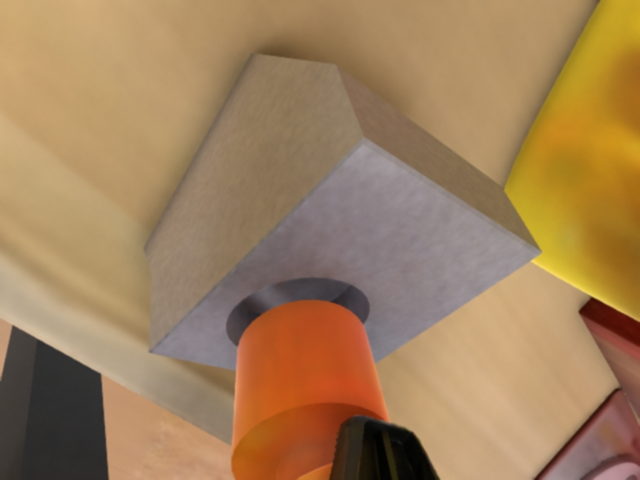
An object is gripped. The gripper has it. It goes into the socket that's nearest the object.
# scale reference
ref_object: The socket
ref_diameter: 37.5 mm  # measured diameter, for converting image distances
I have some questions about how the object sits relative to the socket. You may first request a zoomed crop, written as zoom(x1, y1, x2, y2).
zoom(160, 160, 480, 480)
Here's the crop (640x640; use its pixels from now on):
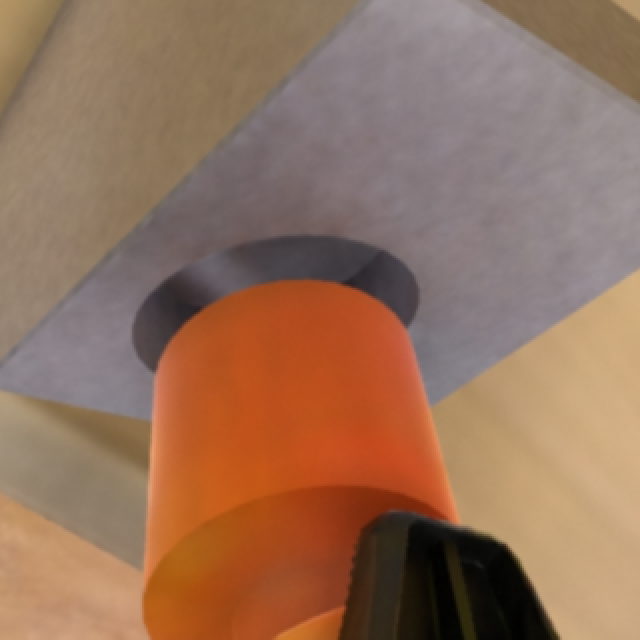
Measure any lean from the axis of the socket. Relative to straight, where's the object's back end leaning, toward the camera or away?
It's leaning toward the camera.
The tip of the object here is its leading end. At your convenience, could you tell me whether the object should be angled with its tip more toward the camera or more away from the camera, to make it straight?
Toward
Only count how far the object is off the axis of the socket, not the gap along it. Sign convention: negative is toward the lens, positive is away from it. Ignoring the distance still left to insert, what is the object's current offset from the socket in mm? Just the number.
2.1
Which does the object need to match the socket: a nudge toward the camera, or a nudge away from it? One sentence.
It needs a nudge toward the camera.
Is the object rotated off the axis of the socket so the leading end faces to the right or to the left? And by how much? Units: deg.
0 degrees
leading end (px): (286, 380)
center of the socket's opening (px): (278, 323)
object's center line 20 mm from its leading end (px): (309, 512)
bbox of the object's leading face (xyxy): [154, 279, 414, 469]
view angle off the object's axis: 46 degrees
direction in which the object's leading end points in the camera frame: [-0.15, -0.54, 0.83]
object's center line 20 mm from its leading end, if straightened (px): (314, 536)
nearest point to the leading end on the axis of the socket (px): (287, 371)
